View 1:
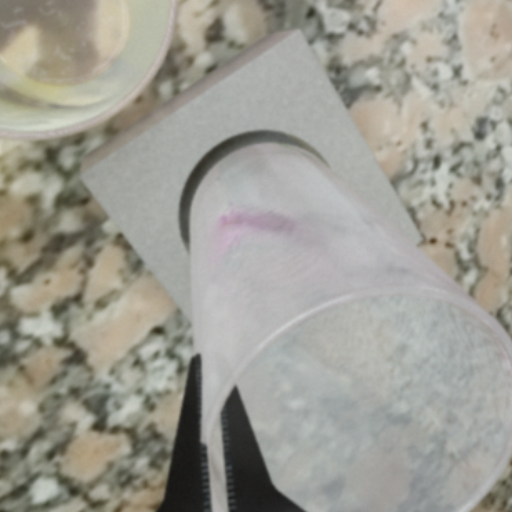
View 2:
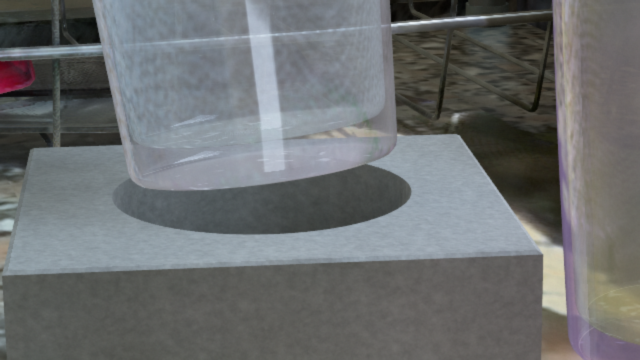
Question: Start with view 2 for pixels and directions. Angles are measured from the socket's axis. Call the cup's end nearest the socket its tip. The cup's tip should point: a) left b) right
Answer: a

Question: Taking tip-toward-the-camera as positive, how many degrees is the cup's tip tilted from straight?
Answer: 7 degrees

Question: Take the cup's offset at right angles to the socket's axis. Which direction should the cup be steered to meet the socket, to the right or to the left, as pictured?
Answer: It should be steered to the left.

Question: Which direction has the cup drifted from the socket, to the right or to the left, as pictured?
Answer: It has drifted to the right.
